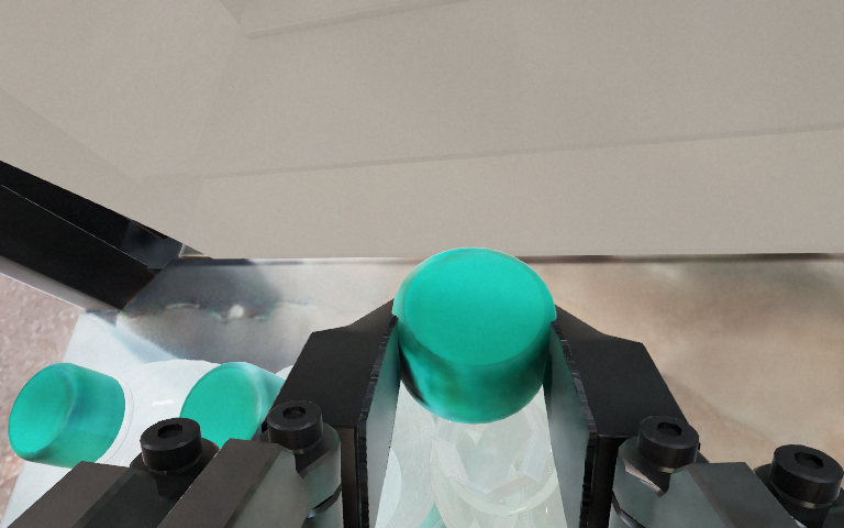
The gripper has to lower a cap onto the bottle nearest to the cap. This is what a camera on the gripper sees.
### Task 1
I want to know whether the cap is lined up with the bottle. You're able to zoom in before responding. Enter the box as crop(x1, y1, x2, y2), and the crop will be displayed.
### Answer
crop(320, 148, 700, 528)
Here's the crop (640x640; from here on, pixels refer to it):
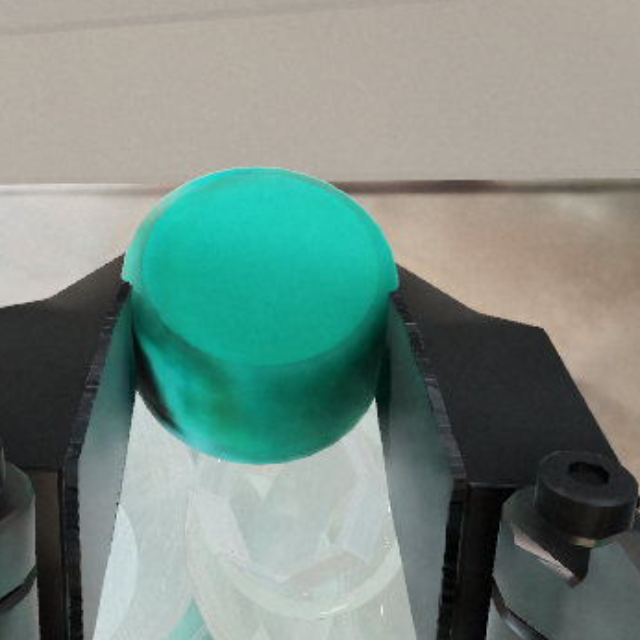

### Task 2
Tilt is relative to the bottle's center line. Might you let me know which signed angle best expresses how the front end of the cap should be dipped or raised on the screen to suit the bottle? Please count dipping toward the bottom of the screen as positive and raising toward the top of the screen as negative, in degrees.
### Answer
-14°

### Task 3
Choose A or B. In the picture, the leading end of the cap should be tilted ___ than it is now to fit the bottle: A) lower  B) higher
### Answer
B

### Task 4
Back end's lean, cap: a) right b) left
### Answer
a

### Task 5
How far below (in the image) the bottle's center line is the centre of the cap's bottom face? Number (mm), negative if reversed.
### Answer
-12

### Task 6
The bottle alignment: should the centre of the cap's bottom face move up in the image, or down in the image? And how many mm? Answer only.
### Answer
12 mm down
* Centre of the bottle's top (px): [275, 482]
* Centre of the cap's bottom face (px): [255, 348]
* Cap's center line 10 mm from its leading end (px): [257, 302]
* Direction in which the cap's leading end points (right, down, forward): [0.03, 0.64, 0.77]
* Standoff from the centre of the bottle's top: 20 mm
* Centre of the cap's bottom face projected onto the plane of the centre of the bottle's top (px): [298, 390]
